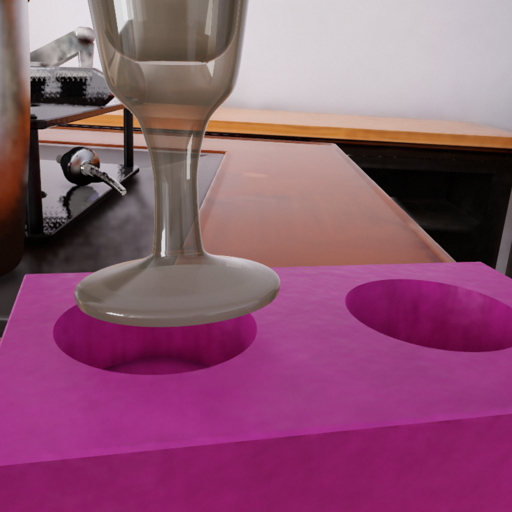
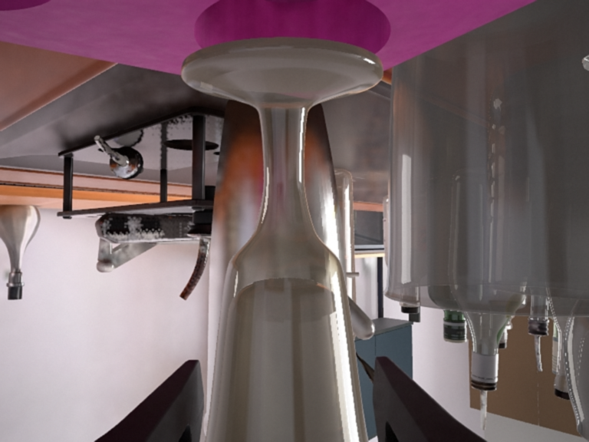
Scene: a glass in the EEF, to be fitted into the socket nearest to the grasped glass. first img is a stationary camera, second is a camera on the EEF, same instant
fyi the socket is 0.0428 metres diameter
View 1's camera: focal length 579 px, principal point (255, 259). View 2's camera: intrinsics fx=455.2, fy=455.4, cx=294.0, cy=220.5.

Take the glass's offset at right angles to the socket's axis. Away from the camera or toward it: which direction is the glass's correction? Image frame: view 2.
Away from the camera.

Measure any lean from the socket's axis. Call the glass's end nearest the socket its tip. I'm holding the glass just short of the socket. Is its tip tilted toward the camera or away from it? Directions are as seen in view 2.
Toward the camera.

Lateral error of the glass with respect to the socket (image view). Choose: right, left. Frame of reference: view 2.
Left
